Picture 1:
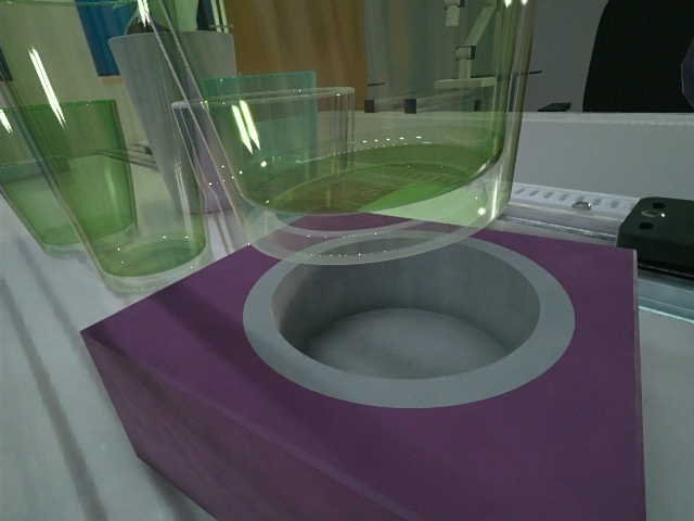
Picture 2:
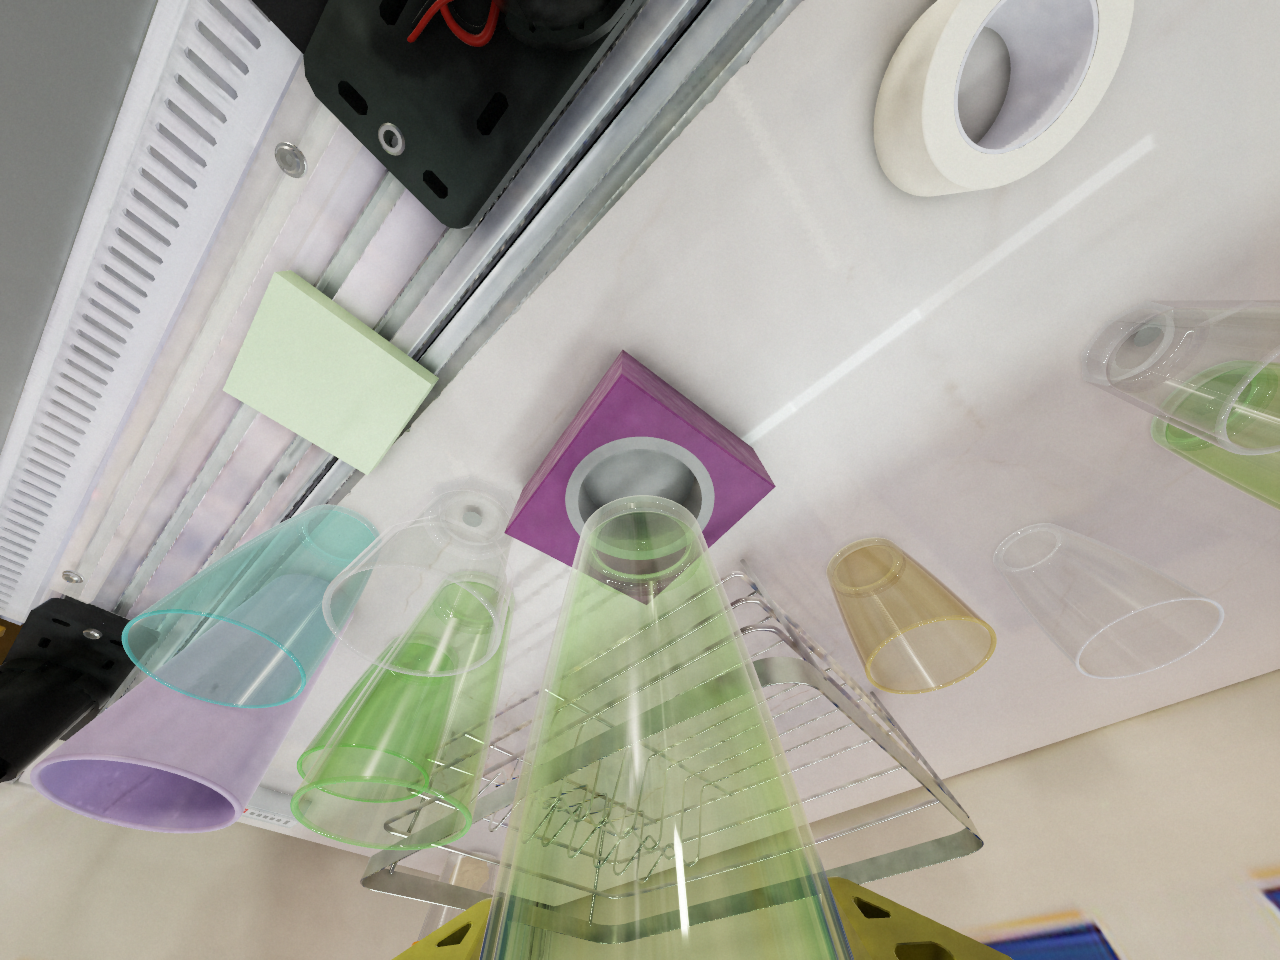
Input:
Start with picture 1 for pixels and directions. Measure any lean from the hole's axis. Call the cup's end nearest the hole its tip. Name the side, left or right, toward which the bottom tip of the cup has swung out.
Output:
right
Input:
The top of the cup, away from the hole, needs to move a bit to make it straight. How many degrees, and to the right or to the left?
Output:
5° to the right
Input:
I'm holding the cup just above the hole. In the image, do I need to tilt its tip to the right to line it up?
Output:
No
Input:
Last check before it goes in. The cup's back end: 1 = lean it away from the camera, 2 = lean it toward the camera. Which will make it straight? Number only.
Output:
1
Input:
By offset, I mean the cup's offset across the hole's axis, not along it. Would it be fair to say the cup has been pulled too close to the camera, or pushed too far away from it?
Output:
pulled
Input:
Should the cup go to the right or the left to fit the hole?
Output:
It should go to the right.
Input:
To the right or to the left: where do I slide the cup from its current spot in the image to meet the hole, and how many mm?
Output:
To the right, 6.0 mm
